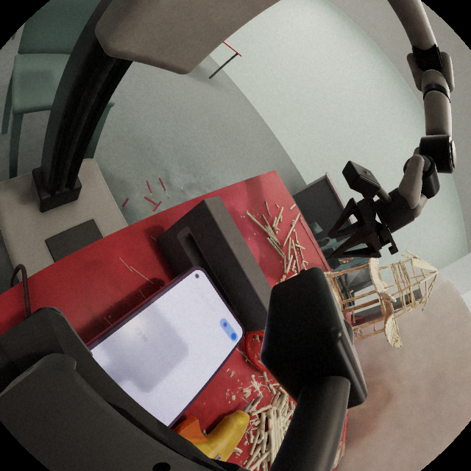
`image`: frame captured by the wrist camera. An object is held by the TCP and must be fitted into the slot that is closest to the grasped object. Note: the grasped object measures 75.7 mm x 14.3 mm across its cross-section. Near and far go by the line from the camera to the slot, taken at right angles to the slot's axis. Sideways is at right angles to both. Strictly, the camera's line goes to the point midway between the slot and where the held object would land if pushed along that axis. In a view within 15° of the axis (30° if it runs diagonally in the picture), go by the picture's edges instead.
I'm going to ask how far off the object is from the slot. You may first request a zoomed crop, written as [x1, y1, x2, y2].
[40, 160, 320, 440]
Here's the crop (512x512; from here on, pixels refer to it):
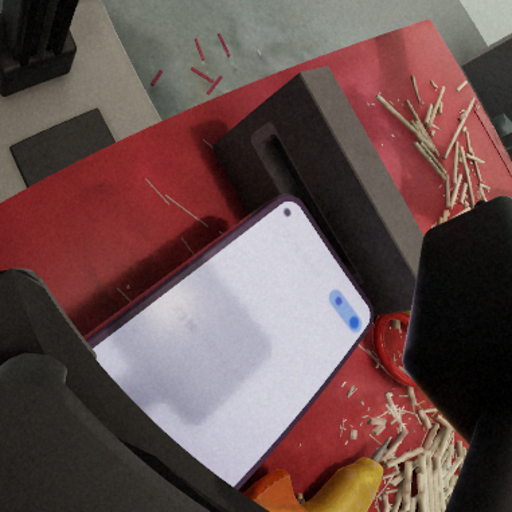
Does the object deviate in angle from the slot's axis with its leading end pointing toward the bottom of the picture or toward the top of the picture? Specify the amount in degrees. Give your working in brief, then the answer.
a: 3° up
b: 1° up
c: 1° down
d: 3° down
Leading end at [330, 257]
50 mm back along its center line: [258, 329]
If it were straight, that would be at [258, 321]
The difference has a component of 7.3 px toward the bottom of the picture
At about 2.59 px/mm, that's 7.3 / 2.59 = 2.8 mm
Its rear end leans asin(2.8 / 50) = 3° that way, so its leading end points toward the top of the picture
Answer: a
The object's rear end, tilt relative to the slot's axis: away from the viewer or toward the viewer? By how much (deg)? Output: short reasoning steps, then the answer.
Leading end at [330, 257]
50 mm back along its center line: [258, 329]
If it were straight, that would be at [258, 321]
The difference has a component of 5.7 px away from the viewer
At about 1.14 px/mm, that's 5.7 / 1.14 = 5.0 mm
Its rear end leans asin(5.0 / 50) = 6° that way, so its leading end points toward the viewer
Answer: 6° away
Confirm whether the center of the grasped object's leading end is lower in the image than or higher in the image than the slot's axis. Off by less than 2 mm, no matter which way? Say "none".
lower
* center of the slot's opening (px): [304, 210]
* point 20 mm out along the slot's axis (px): [278, 229]
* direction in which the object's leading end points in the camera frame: [0.51, -0.38, 0.77]
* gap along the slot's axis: 7.5 mm
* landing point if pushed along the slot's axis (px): [338, 249]
